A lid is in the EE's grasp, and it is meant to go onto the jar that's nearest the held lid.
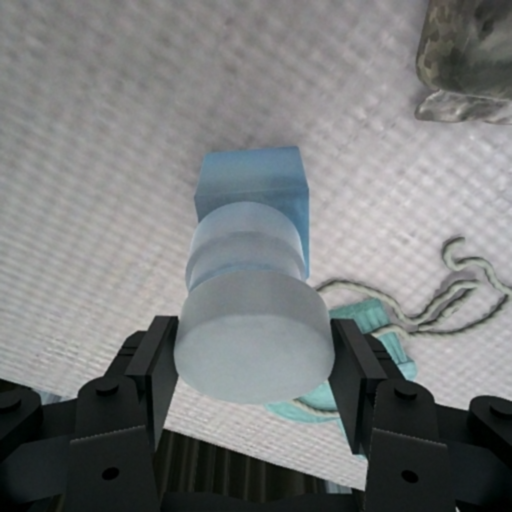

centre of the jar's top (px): (245,308)
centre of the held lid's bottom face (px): (254,320)
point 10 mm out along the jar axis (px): (245,327)
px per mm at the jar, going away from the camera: 1.9
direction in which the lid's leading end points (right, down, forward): [0.01, -0.68, 0.73]

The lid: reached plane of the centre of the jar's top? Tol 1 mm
no
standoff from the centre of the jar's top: 15 mm
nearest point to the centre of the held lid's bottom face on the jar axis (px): (245,336)

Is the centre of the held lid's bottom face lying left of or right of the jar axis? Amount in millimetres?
right, 3 mm

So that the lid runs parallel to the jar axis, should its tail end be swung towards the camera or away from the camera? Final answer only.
towards

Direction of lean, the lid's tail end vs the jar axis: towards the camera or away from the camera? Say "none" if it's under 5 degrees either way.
away

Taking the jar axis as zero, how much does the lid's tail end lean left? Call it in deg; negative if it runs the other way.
1

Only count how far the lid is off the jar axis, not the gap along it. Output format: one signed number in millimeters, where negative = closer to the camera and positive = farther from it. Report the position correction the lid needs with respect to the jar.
8
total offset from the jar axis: 9 mm
